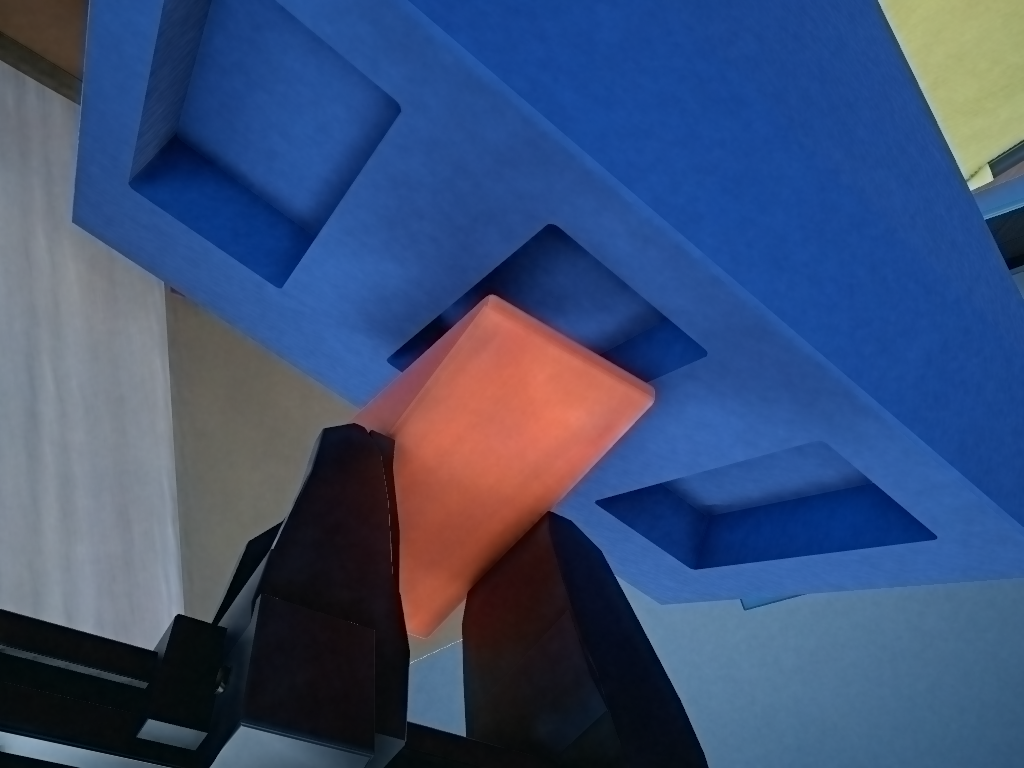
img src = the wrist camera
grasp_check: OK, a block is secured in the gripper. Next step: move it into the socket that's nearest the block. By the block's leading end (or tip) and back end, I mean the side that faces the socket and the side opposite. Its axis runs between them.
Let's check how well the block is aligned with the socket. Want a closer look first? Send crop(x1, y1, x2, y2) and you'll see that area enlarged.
crop(250, 70, 850, 670)
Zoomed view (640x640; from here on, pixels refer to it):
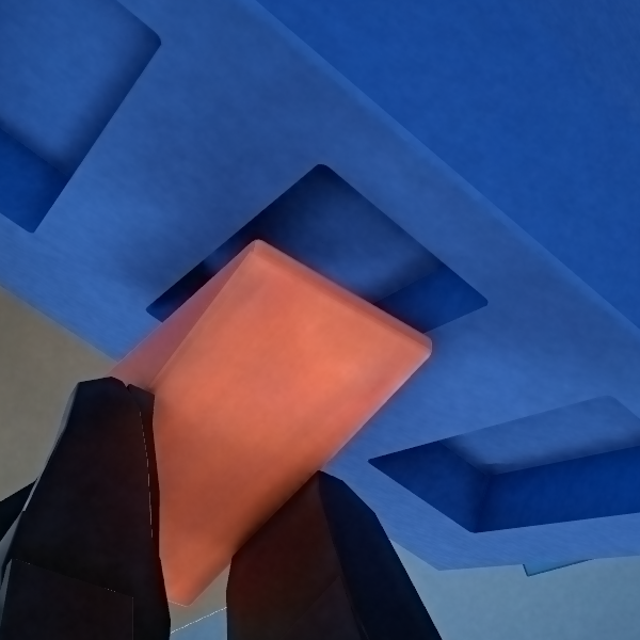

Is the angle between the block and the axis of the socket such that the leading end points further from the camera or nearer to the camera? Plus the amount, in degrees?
further, 5 degrees

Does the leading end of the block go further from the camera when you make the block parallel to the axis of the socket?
no

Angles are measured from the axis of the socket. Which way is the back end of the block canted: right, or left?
It's canted right.

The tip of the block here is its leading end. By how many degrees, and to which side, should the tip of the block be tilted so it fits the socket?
13° to the right

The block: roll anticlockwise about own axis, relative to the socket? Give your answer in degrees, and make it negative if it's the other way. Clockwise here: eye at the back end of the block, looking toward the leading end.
-1

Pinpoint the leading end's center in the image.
(232,373)

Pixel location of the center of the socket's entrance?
(292,306)

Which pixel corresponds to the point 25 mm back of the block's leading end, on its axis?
(200,532)

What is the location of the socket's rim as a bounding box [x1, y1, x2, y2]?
[143, 161, 494, 399]

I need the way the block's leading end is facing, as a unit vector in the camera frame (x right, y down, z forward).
[0.14, -0.82, 0.56]

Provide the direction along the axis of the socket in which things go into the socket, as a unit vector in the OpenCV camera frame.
[0.37, -0.78, 0.51]

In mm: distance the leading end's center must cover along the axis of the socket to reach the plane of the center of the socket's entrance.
15.0 mm

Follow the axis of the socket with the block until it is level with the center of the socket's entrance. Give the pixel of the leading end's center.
(269,297)
